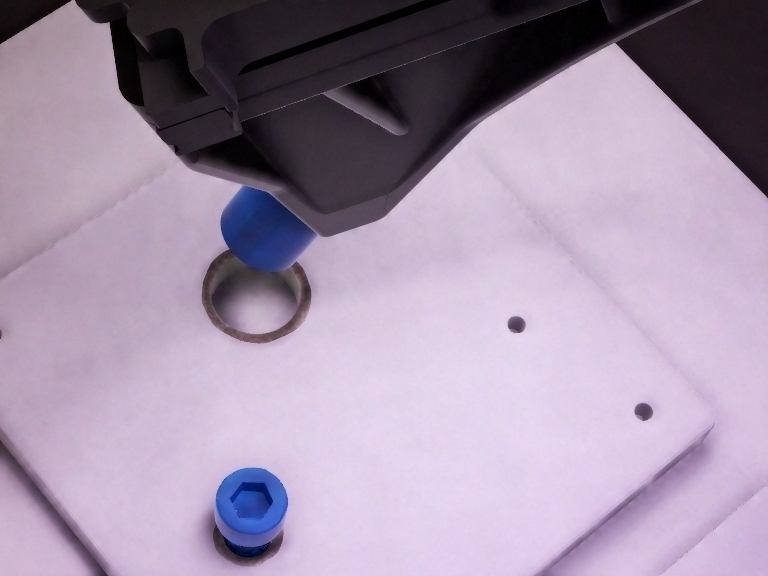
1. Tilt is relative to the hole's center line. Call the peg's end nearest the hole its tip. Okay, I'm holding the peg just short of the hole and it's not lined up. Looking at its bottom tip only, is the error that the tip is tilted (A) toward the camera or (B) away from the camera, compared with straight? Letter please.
A
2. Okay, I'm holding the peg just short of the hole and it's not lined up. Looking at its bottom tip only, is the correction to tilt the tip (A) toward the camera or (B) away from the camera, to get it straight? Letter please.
B
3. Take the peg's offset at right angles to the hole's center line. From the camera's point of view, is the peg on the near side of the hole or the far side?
The near side.
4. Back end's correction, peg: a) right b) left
b
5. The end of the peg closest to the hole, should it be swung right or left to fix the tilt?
It should be swung right.
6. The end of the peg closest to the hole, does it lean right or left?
It leans left.
